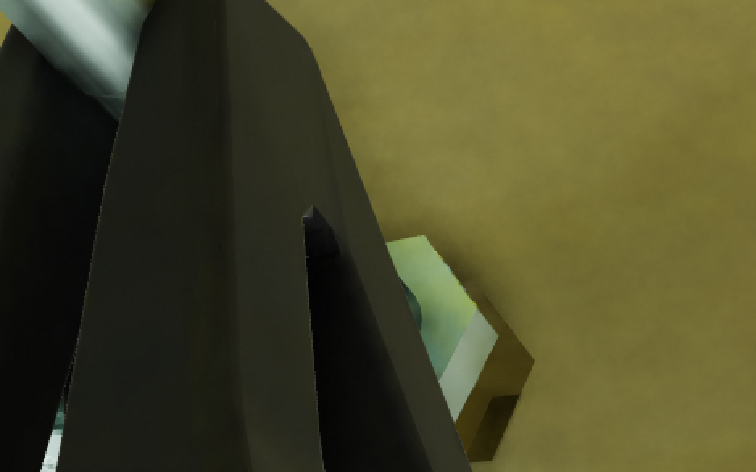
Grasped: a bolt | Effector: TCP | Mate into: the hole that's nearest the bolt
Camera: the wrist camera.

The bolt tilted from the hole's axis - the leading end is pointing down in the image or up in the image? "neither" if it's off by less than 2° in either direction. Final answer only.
down
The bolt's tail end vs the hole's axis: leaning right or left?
left
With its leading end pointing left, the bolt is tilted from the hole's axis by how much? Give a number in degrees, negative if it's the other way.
-3.3
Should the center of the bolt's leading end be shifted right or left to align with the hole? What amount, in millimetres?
right, 0.4 mm
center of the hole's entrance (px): (432, 374)
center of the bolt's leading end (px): (404, 357)
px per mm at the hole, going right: 12.9
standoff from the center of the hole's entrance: 5.5 mm
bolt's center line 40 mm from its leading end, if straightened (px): (169, 162)
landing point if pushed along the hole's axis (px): (427, 377)
